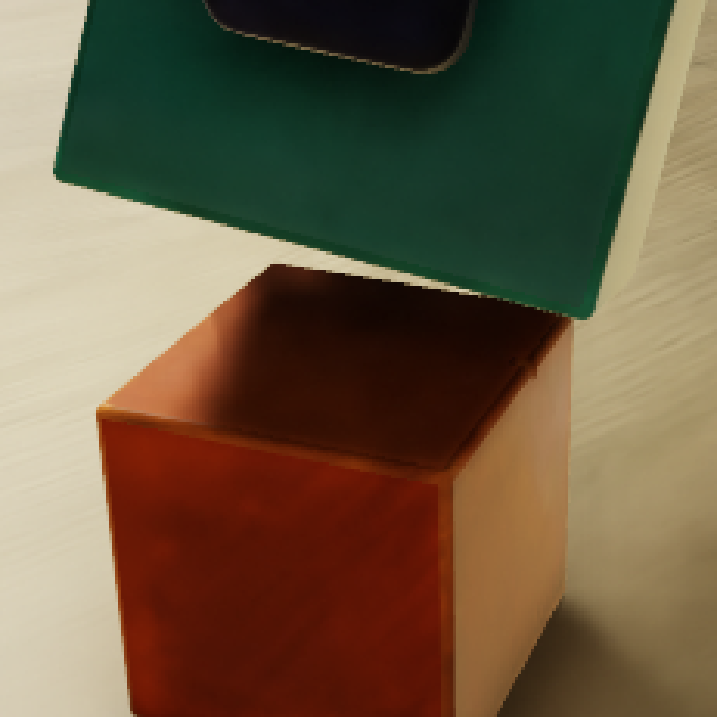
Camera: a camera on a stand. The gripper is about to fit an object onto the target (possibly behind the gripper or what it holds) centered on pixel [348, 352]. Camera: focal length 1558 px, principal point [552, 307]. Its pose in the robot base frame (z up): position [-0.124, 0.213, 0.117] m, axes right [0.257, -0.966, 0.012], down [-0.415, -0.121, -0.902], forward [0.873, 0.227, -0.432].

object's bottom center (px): [380, 237]
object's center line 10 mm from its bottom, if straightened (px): [376, 146]
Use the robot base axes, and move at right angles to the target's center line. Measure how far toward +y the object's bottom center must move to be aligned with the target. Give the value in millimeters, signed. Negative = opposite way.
3.7
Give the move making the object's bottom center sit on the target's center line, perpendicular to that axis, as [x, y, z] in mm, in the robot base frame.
[-1.0, 3.7, 0.0]
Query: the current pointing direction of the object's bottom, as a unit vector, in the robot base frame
[-0.36, 0.15, -0.92]
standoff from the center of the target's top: 13.4 mm
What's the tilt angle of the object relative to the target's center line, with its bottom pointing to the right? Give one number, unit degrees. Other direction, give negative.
-15.7
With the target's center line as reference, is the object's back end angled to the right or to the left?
right
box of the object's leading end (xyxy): [45, 175, 633, 325]
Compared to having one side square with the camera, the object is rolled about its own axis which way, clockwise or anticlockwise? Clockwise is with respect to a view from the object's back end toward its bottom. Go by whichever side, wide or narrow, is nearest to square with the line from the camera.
clockwise
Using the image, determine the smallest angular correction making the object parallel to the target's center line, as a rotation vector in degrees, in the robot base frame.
[-9, -21, 0]
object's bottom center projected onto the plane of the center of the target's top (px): [384, 352]
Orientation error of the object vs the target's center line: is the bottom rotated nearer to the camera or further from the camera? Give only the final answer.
nearer
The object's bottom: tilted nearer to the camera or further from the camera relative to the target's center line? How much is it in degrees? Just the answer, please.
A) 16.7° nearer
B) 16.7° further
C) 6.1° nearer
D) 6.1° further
A
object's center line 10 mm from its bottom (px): [402, 143]
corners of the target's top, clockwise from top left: [85, 406], [270, 257], [577, 304], [449, 476]
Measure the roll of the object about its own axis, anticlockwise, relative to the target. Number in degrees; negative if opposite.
8.8
